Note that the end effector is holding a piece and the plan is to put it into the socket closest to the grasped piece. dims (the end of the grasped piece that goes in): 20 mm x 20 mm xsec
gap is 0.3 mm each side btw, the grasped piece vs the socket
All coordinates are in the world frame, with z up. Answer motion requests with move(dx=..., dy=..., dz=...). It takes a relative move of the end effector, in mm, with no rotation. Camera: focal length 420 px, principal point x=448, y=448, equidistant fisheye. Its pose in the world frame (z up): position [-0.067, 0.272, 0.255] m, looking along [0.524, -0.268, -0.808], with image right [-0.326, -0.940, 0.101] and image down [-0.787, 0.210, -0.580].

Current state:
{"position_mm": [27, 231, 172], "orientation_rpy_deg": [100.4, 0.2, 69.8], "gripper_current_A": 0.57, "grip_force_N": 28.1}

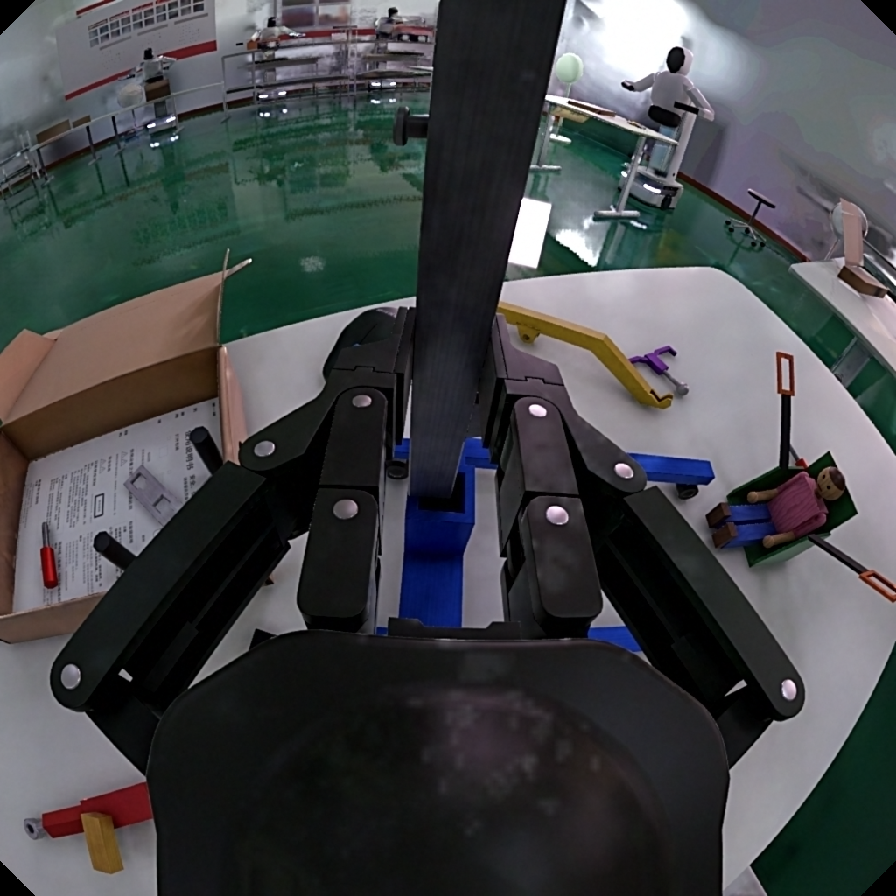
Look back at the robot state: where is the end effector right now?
[27, 231, 172]

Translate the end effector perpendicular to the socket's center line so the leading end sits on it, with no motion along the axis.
move(dx=-7, dy=-4, dz=0)
